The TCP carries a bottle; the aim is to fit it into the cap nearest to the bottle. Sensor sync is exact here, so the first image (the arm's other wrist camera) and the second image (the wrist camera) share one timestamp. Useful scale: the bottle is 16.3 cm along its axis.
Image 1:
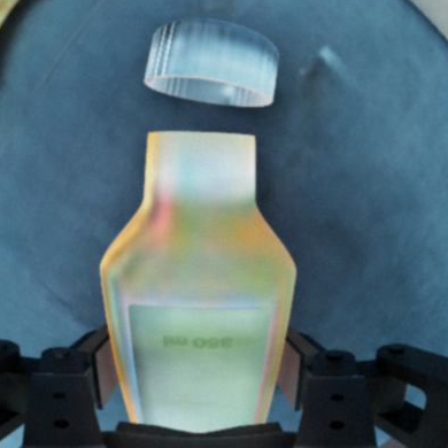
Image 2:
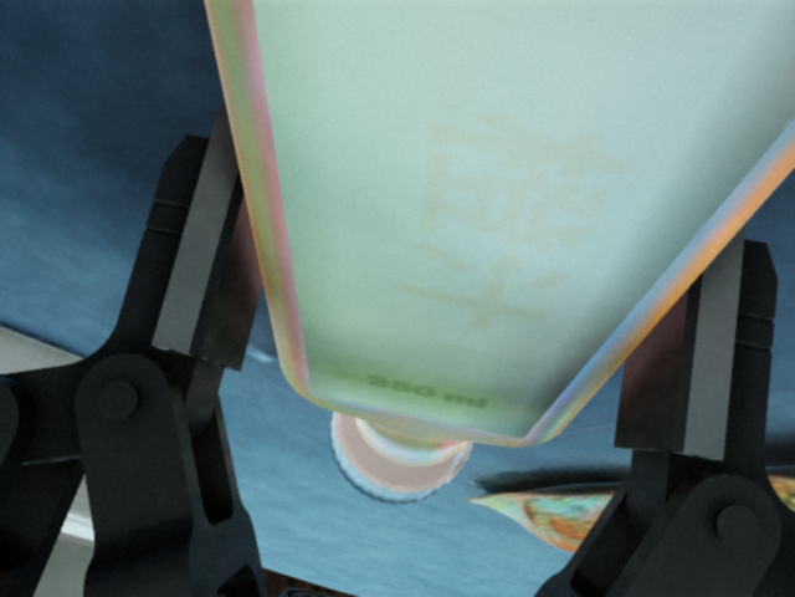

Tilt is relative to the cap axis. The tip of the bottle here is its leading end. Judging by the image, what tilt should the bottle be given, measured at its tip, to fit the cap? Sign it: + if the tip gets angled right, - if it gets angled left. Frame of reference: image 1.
7°

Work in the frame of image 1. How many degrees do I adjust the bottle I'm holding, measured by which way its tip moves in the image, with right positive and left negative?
7°

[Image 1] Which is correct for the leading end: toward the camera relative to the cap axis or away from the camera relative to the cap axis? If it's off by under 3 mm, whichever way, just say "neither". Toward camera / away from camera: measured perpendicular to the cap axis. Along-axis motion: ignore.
neither
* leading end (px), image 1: (201, 134)
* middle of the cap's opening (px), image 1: (208, 93)
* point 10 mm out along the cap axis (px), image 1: (203, 124)
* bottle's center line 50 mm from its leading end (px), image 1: (197, 283)
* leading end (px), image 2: (415, 404)
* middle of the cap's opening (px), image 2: (405, 420)
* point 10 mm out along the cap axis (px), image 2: (413, 408)
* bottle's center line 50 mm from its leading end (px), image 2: (439, 313)
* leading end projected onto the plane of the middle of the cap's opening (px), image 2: (405, 420)
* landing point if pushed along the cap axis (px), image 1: (208, 93)

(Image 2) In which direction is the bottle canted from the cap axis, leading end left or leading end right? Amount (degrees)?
right, 7°

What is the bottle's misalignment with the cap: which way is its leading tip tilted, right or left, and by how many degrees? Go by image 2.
Right, 7 degrees
